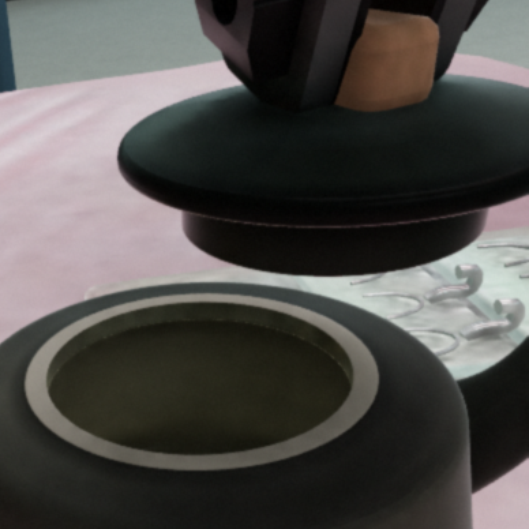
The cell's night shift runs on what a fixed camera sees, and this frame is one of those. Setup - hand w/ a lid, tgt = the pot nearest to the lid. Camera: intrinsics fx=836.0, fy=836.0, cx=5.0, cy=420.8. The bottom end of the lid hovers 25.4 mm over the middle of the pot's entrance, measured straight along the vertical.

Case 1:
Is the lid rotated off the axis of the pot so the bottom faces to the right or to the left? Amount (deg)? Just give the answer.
0°

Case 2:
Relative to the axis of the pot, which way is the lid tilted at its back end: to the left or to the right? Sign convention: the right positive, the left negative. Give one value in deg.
0

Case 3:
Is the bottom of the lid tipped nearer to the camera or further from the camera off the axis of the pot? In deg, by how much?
further, 1°

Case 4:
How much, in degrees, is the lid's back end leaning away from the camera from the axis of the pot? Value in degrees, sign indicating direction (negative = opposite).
-1

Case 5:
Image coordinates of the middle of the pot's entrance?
(193, 366)

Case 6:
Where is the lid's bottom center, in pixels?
(325, 216)

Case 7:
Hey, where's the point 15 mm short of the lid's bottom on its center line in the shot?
(334, 113)

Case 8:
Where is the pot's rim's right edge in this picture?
(354, 369)

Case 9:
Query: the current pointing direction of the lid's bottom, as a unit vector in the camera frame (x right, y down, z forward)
[0.13, 0.82, 0.55]

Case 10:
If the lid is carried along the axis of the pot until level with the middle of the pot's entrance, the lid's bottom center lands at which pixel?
(313, 364)
